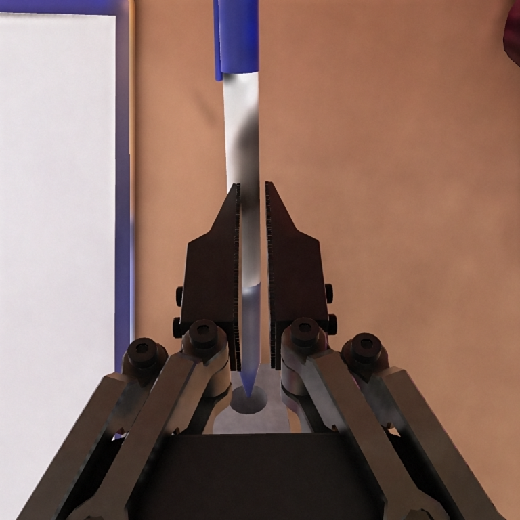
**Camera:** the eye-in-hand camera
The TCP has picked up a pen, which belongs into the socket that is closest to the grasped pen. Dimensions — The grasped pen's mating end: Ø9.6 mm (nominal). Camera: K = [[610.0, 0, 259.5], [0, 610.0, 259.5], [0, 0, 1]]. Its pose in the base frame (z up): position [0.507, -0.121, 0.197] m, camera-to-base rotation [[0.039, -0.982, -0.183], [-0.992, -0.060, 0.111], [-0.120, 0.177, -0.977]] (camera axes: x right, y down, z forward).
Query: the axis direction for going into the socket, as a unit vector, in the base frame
[-0.91, 0.00, -0.42]
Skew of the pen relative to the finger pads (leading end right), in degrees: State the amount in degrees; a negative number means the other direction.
0
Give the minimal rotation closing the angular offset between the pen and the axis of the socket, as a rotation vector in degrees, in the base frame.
[0, -9, -1]
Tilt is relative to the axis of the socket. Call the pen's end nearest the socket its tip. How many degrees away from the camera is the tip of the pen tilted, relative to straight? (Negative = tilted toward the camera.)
-9°
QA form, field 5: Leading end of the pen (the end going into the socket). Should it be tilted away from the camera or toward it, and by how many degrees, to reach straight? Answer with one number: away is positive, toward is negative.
9°
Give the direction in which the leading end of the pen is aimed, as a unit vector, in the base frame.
[-0.96, -0.02, -0.27]
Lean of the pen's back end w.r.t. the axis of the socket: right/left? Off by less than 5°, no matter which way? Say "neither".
neither
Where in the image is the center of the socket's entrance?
(248, 399)
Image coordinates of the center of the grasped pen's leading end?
(248, 396)
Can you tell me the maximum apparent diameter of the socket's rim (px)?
39
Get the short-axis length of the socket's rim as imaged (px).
29
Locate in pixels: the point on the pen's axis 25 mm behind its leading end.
(247, 338)
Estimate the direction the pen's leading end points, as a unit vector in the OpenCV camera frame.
[0.01, 0.90, 0.44]
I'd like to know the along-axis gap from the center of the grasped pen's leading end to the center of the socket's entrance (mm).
1.5
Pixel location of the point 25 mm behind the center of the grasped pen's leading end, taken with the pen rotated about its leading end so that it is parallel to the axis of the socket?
(246, 345)
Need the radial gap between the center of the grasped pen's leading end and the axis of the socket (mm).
0.3
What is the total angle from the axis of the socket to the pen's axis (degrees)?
9
